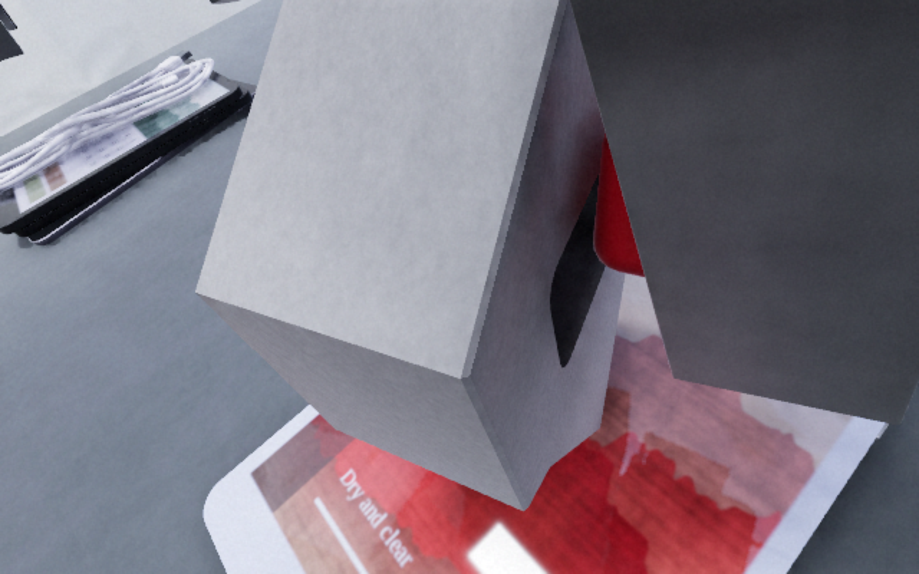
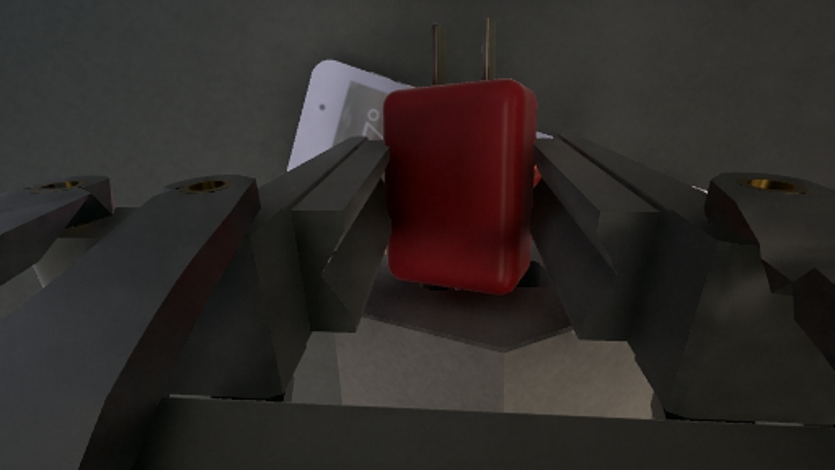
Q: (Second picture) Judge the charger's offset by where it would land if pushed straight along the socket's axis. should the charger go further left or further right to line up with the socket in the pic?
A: further right

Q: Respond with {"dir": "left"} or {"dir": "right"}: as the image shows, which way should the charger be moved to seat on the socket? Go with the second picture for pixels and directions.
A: {"dir": "right"}

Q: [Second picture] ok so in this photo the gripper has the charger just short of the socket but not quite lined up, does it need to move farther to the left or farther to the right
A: farther to the right

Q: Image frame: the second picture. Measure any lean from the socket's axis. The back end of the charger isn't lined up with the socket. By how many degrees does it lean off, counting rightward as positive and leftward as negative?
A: +1.7°

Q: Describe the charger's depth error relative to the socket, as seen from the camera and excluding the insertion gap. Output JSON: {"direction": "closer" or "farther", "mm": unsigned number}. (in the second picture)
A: {"direction": "closer", "mm": 14}

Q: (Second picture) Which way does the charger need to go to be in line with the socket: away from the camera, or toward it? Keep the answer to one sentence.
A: It needs to go away from the camera.

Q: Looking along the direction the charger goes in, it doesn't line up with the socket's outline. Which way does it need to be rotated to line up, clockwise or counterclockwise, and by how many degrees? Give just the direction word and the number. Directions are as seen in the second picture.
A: counterclockwise 23.5
